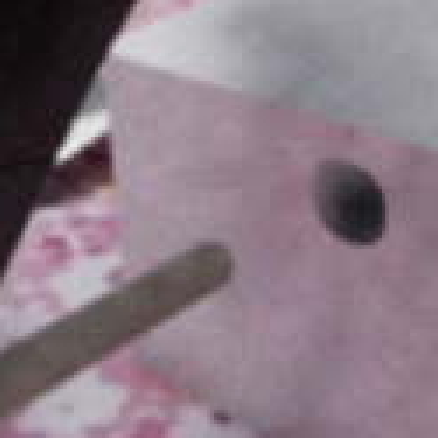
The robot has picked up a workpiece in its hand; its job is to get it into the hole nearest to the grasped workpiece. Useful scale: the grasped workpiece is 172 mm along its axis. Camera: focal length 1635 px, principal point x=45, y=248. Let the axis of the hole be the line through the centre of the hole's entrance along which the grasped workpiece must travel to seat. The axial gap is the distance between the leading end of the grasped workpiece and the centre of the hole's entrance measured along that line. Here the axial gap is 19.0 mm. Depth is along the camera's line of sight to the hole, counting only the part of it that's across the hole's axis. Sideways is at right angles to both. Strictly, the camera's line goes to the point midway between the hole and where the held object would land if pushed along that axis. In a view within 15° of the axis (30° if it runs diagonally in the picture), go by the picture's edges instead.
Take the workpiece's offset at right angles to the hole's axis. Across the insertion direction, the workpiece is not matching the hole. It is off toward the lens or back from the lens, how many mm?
Toward the lens, 2 mm.
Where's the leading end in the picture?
x=219, y=259
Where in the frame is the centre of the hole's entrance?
x=348, y=202
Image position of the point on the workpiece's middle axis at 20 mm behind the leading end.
x=60, y=351
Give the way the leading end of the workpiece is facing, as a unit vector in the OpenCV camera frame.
[0.74, -0.39, 0.55]
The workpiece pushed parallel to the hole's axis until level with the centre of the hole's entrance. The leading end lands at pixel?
x=350, y=183
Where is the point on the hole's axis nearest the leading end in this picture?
x=218, y=279
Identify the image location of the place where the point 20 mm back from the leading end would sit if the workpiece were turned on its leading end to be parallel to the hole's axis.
x=60, y=352
